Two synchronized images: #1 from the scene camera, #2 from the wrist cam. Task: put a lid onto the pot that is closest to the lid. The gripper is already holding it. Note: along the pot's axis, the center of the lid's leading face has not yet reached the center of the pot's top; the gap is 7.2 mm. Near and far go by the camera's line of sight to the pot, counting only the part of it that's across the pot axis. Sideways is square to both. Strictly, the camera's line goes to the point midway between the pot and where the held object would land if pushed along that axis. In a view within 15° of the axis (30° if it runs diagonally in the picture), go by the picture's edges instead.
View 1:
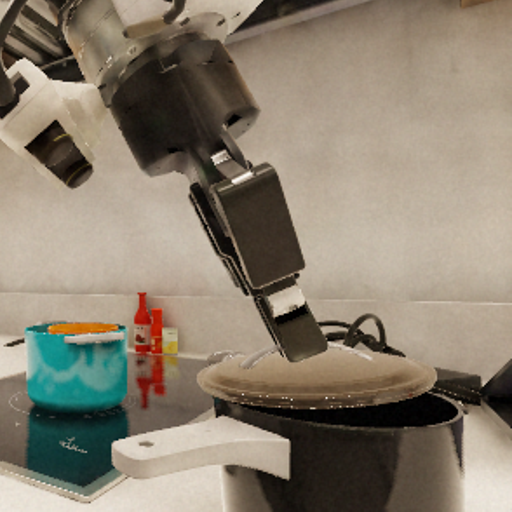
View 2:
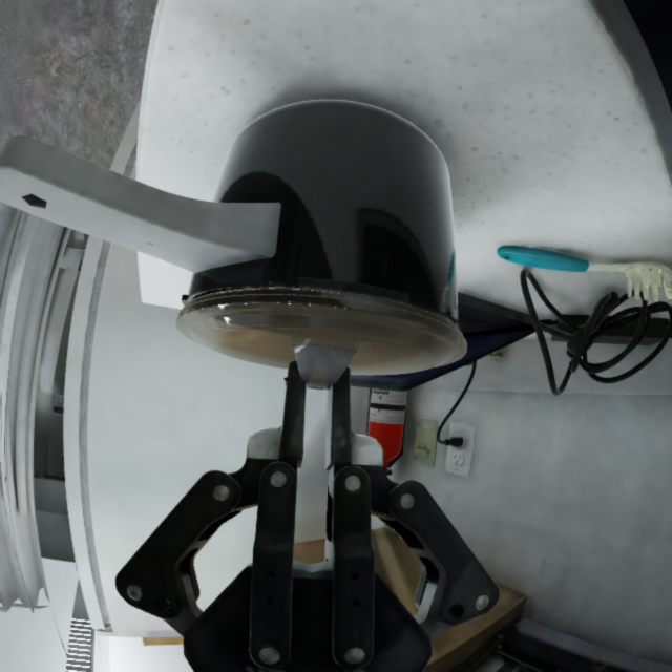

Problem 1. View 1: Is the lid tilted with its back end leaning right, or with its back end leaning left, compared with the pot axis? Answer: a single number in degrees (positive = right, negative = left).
-6
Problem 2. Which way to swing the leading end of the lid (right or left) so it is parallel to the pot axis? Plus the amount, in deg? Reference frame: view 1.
Left, 6°
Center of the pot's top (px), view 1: (324, 394)
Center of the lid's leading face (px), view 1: (306, 379)
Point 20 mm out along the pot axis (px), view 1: (322, 355)
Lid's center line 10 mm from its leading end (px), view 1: (303, 360)
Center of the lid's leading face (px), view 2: (321, 338)
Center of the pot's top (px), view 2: (321, 323)
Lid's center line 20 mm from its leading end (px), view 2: (316, 388)
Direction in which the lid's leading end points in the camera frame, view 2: [0.08, -0.97, 0.23]
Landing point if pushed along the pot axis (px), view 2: (322, 320)
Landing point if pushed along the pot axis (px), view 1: (307, 393)
